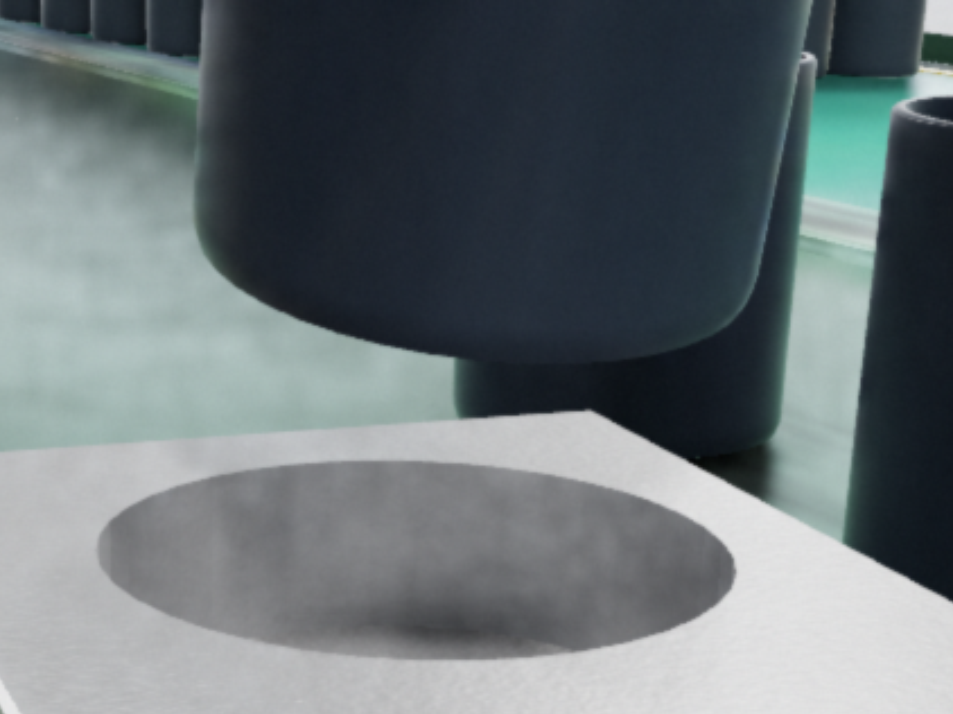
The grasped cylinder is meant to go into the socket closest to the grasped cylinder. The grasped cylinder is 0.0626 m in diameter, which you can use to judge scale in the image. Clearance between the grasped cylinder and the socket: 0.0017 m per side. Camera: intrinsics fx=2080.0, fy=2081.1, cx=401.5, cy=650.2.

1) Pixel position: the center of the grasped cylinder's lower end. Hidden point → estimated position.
[472, 257]
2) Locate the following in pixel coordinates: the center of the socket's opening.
[416, 546]
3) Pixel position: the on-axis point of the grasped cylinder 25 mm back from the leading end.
[500, 32]
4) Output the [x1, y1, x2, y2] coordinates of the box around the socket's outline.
[97, 460, 735, 660]
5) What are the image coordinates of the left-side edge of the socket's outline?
[99, 533]
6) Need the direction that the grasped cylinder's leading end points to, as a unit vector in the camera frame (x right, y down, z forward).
[-0.10, 0.85, 0.52]
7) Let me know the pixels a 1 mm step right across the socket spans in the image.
9.6
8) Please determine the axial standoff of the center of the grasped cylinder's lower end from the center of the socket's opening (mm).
26 mm
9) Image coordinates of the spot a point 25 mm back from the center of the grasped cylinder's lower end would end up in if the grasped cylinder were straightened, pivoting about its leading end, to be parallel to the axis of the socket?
[483, 24]
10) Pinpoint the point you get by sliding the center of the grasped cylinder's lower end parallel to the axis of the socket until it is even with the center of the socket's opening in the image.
[462, 478]
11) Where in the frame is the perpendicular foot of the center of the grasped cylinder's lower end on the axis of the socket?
[425, 301]
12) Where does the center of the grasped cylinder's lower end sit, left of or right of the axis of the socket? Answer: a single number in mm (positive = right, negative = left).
+5
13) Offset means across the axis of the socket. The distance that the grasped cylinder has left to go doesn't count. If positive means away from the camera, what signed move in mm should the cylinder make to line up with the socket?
-26 mm
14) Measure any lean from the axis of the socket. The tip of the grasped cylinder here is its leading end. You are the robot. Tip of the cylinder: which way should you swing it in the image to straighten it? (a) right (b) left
a
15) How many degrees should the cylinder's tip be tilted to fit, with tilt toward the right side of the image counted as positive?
4°
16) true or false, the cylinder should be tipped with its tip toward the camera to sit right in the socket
true
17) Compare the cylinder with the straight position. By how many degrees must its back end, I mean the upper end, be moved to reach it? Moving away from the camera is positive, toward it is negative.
+10°
